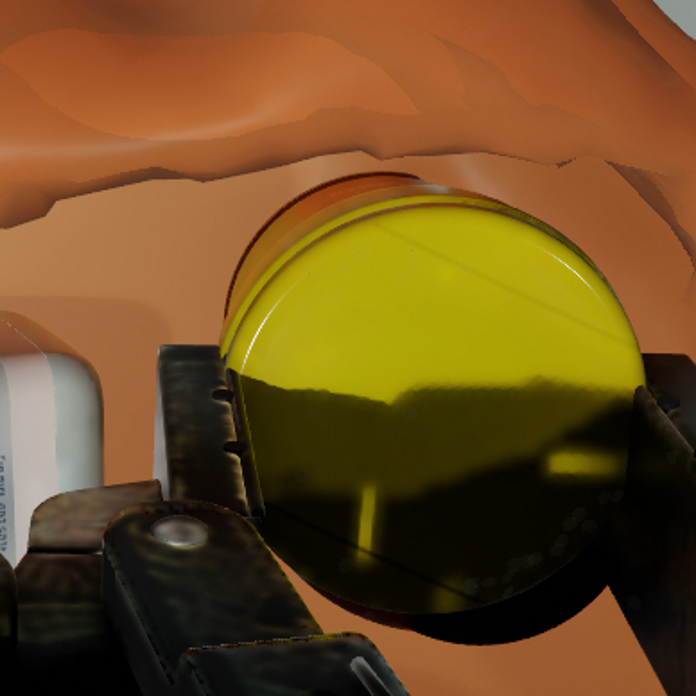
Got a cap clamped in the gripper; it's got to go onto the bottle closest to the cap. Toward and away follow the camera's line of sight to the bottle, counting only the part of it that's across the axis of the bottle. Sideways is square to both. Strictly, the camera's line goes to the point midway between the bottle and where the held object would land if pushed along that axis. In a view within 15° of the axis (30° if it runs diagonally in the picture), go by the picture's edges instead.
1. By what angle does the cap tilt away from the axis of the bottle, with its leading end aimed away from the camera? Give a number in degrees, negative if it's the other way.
-1
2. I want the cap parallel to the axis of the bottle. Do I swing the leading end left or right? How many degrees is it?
1° left
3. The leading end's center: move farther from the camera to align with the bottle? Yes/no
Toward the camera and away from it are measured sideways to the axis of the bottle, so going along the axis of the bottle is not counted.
yes
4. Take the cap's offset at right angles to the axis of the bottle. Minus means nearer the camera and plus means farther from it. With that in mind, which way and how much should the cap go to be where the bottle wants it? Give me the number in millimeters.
+18 mm
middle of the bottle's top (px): [485, 504]
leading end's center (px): [410, 381]
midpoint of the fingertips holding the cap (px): [408, 438]
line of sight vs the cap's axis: 16°
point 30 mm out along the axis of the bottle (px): [545, 602]
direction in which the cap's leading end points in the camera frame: [0.06, -0.28, 0.96]
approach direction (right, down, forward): [0.06, -0.26, 0.96]
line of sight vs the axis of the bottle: 20°
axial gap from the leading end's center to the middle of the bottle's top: 0.008 m
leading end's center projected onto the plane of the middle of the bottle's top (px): [400, 364]
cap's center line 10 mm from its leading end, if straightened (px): [425, 405]
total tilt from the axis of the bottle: 1°
